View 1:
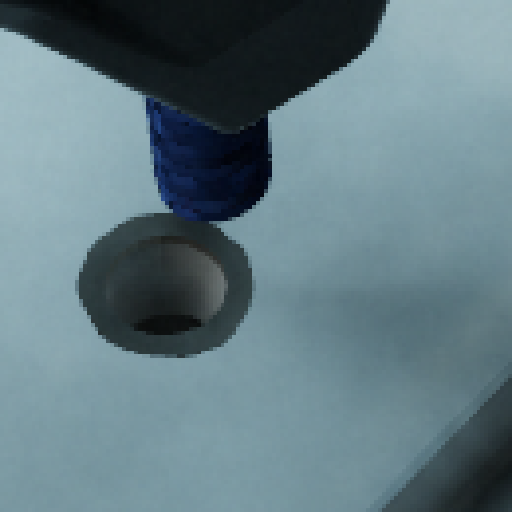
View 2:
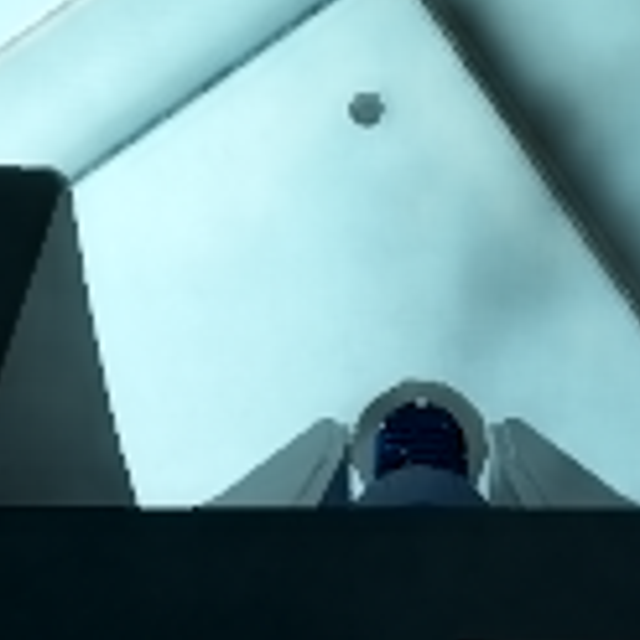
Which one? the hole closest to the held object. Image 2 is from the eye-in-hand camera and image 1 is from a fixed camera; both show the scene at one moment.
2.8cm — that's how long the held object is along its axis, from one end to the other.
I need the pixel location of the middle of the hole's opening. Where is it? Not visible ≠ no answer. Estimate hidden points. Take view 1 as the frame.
[165, 284]
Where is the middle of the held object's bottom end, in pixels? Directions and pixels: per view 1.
[213, 174]
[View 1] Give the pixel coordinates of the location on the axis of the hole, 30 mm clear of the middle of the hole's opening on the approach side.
[150, 24]
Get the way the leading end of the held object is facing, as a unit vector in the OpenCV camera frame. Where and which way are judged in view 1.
[0.11, 0.54, 0.83]
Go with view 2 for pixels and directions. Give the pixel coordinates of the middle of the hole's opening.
[420, 449]
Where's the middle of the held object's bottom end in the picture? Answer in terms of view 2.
[420, 449]
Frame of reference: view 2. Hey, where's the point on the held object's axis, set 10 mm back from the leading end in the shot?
[419, 494]
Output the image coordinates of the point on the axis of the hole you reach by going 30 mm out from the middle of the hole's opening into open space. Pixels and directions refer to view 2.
[409, 572]
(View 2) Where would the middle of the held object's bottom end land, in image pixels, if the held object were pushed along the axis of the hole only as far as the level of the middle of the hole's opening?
[424, 407]
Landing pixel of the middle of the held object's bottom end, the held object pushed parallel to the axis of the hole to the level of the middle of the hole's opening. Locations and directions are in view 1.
[217, 277]
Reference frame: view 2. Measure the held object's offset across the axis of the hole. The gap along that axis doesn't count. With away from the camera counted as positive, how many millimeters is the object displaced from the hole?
-3.8 mm
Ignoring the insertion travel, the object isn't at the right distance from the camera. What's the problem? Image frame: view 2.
It's too close to the camera.
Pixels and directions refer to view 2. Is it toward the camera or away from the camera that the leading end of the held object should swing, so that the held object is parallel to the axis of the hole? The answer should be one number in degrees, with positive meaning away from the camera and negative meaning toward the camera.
3
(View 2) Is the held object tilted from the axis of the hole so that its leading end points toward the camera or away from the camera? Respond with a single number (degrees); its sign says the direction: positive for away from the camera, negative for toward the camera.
-3
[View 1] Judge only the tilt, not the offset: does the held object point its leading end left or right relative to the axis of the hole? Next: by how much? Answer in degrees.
Right, 3°
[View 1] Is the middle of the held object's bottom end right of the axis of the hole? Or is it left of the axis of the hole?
Right
